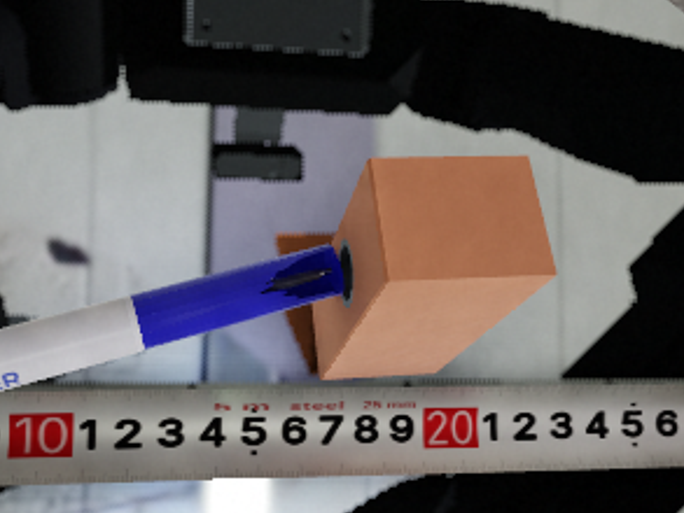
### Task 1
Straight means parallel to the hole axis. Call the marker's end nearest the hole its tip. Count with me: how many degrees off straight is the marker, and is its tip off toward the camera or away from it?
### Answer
6 degrees, away from the camera.
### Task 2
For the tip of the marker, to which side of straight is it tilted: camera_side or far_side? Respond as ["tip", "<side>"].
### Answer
["tip", "far_side"]
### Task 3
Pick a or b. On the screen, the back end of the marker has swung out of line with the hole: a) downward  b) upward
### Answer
a
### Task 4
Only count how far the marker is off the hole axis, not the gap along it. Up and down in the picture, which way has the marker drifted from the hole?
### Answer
Up
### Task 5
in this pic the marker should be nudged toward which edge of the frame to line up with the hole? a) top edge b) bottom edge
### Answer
b
